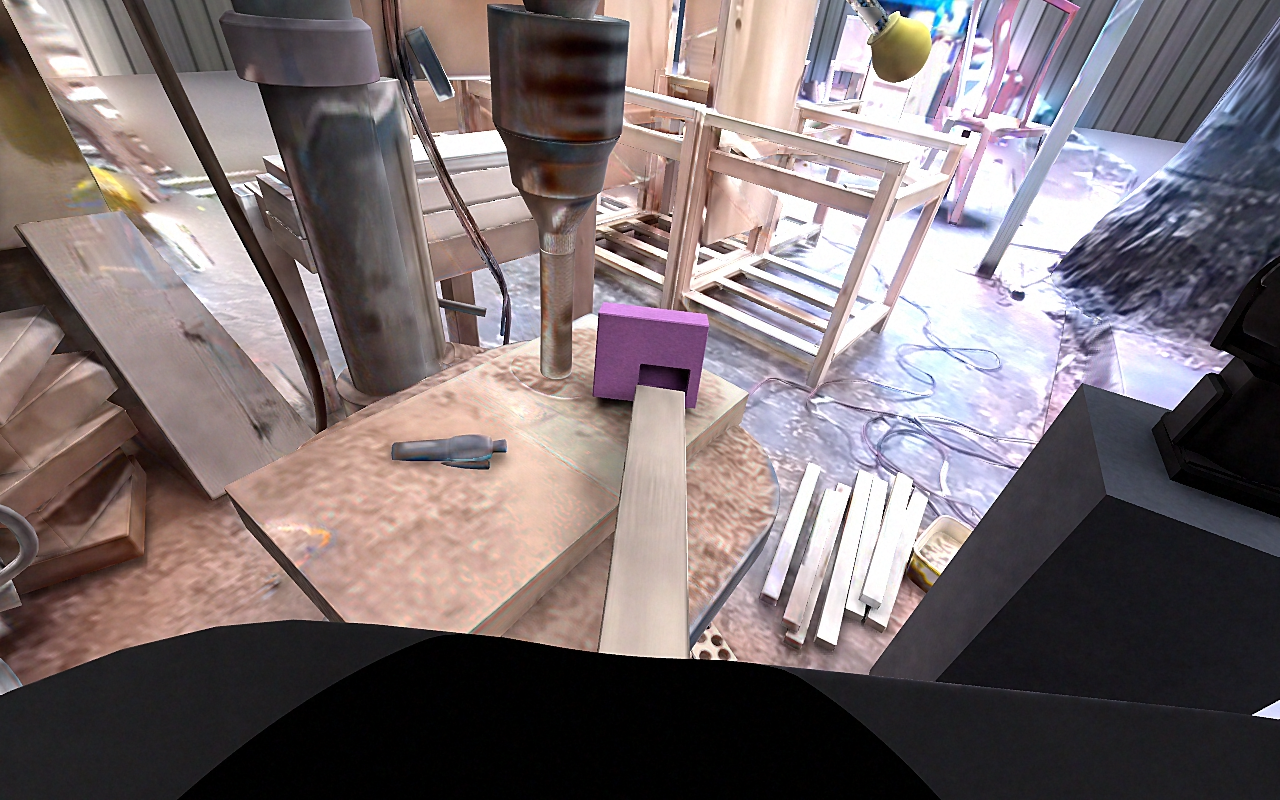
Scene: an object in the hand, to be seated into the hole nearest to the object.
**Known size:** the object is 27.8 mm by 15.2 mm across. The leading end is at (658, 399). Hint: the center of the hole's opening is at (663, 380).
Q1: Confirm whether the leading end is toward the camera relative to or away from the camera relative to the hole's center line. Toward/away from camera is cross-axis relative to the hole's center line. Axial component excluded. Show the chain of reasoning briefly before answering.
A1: Leading end at (658, 399), hole at (663, 380)
Gap along the axis ≈ 21.3 mm
Pushed straight in, it lands at (659, 384)
Its miss has a component of 4.3 px away from the camera
Scale that way ≈ 1.53 px/mm
Offset = 4.3 / 1.53 = 2.8 mm
So: Away
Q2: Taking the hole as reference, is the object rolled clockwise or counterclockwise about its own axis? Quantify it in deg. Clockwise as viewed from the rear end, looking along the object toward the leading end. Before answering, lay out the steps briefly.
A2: Across its leading end, its midline runs from (634, 395) to (682, 402)
Matched to the hole, that would run from (634, 396) to (682, 402)
So it's rolled about 2° clockwise
So: 2 degrees clockwise
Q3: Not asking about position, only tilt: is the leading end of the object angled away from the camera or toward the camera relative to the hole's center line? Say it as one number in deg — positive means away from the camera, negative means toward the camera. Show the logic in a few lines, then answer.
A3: If it were straight, the object would be seen about 25° from end-on
It's seen about 31° from end-on
Its rear end leans 31 - 25 = 6° away from the camera, so its leading end points toward the camera
So: -6
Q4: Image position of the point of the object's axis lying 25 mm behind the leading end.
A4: (656, 423)
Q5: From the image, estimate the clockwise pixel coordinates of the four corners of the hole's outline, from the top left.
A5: (639, 363), (690, 369), (686, 396), (636, 390)
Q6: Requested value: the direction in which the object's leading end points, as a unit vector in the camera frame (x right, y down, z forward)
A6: [0.06, -0.51, 0.86]
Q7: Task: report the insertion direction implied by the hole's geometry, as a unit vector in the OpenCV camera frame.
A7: [0.06, -0.42, 0.91]
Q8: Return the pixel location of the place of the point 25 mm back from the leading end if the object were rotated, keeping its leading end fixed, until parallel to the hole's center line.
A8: (657, 419)
